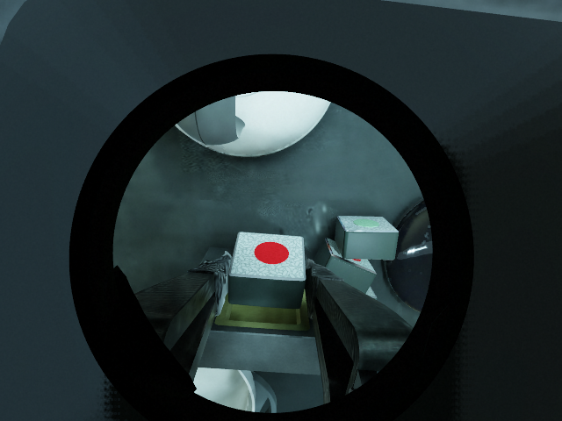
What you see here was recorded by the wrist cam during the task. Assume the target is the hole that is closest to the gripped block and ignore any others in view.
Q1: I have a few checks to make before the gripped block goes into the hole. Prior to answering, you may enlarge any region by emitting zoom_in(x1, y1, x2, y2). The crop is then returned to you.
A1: zoom_in(200, 210, 350, 360)
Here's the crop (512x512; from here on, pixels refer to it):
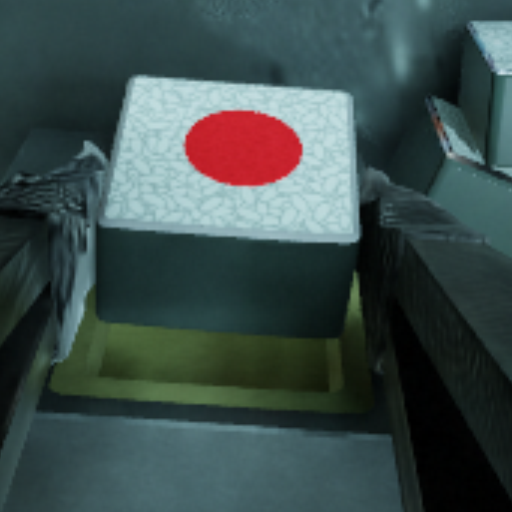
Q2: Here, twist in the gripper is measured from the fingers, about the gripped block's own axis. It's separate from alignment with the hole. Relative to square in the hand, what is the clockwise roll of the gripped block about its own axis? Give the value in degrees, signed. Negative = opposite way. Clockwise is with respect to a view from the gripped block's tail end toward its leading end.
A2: 0.1
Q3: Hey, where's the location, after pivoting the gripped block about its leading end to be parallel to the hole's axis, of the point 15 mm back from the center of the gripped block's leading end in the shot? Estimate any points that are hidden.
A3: [233, 168]
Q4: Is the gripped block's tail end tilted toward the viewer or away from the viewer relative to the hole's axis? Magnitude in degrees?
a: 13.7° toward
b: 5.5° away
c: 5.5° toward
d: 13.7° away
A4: a
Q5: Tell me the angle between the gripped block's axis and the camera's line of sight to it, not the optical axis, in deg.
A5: 46.6
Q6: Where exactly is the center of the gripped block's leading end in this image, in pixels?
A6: [226, 251]
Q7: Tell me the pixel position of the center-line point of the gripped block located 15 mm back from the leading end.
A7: [234, 181]
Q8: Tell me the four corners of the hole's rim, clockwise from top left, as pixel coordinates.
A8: [118, 246], [331, 261], [348, 395], [81, 376]
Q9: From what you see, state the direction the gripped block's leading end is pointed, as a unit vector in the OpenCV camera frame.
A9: [-0.10, 0.87, 0.48]
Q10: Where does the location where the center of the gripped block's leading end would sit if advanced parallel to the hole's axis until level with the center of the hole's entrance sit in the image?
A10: [221, 318]
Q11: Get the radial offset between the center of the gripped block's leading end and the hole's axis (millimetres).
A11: 1.7
